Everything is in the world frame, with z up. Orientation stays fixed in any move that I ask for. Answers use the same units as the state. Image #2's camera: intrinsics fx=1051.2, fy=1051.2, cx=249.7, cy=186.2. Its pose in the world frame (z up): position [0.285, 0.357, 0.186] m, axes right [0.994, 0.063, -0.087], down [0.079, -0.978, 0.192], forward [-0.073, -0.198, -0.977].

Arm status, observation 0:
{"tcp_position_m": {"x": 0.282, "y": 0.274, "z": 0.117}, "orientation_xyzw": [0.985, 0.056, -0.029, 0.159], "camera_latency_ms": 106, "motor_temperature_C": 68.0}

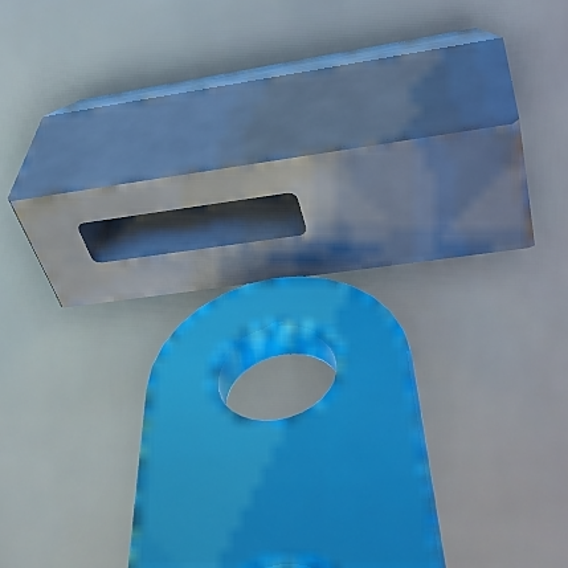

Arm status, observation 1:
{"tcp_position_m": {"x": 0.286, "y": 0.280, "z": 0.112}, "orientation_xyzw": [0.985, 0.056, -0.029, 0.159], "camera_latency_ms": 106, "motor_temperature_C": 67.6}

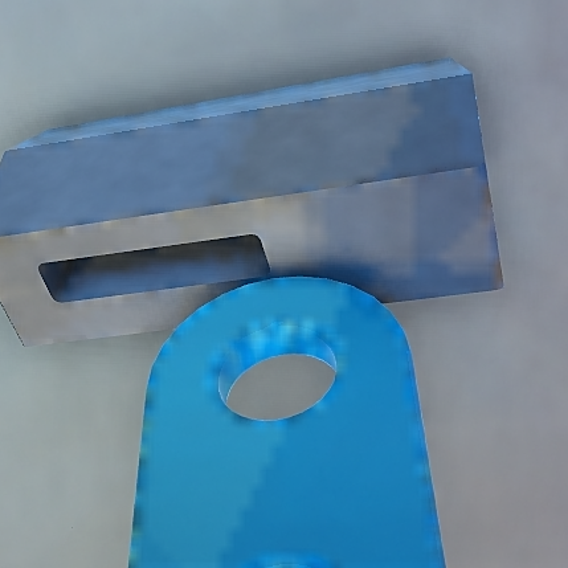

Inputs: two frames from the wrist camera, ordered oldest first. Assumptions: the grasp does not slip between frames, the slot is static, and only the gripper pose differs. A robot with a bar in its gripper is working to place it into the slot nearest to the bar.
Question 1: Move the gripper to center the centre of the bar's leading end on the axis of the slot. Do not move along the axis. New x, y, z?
{"x": 0.268, "y": 0.280, "z": 0.113}
